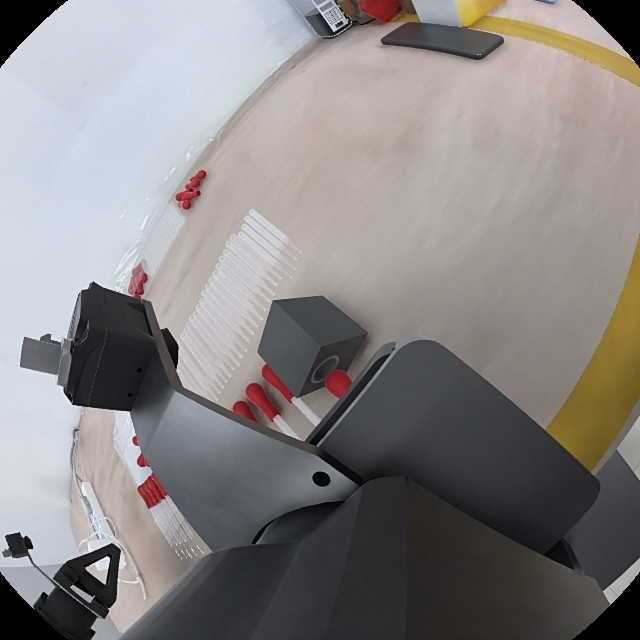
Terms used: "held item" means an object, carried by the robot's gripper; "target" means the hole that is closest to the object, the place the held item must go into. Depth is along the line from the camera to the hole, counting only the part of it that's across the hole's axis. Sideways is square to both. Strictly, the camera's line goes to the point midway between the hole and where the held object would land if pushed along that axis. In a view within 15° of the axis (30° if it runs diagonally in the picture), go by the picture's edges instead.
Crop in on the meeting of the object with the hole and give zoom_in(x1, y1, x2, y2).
zoom_in(280, 310, 380, 410)
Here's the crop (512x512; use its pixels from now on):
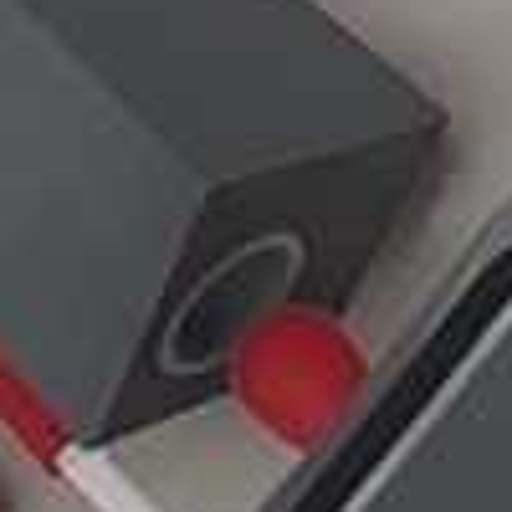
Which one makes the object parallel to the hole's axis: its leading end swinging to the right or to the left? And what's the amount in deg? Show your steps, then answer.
Leading end at (254, 328)
10 mm back along its center line: (306, 382)
If it were straight, that would be at (309, 383)
The difference has a component of 1.5 px to the left
At about 8.5 px/mm, that's 1.5 / 8.5 = 0.2 mm
Its tail end leans asin(0.2 / 10) = 1° that way, so its leading end points to the right
Answer: Left, 1°
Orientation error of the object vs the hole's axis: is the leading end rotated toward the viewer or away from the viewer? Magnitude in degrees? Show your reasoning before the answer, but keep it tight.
If it were straight, the object would be seen about 68° from end-on
It's seen about 62° from end-on
Its tail end leans 68 - 62 = 6° toward the viewer, so its leading end points away from the viewer
Answer: Away, 6°
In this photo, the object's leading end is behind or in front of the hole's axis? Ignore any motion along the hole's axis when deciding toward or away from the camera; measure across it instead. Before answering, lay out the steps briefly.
Leading end at (254, 328), hole at (232, 305)
Gap along the axis ≈ 0.9 mm
Pushed straight in, it lands at (248, 323)
Its miss has a component of 23.8 px away from the viewer
Scale that way ≈ 3.25 px/mm
Offset = 23.8 / 3.25 = 7.3 mm
Answer: Behind
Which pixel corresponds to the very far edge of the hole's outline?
(253, 326)
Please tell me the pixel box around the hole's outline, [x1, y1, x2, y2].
[172, 245, 290, 364]
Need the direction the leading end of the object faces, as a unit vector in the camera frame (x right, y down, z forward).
[-0.60, -0.53, 0.60]
